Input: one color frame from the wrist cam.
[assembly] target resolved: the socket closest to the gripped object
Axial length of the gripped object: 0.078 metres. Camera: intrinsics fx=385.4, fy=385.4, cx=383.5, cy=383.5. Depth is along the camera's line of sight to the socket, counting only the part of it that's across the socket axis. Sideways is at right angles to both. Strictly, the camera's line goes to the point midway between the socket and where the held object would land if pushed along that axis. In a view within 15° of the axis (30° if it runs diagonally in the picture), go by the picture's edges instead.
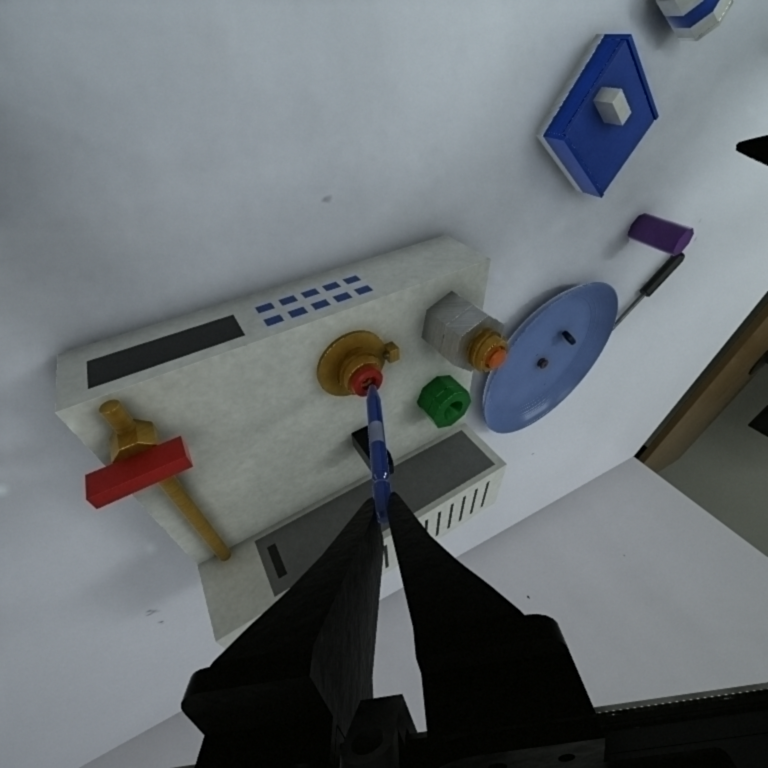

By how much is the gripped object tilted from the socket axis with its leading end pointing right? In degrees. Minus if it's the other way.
23

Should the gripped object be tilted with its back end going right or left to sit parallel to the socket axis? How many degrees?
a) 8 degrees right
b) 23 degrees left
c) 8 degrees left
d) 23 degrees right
d

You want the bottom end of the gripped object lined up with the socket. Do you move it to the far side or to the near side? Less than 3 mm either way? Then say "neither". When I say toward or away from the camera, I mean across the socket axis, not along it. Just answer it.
neither

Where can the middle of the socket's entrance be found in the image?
[369, 384]

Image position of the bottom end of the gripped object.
[372, 386]

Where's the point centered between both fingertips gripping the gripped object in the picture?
[383, 502]

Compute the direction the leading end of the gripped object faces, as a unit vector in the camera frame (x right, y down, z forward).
[-0.09, -0.67, 0.73]

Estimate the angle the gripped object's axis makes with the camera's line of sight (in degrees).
43 degrees

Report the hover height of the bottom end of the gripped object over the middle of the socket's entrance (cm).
0.2 cm

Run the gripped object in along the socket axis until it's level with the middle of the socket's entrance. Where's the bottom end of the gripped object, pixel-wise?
[370, 384]

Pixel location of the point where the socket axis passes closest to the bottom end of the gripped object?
[371, 387]

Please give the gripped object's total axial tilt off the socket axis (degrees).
26 degrees
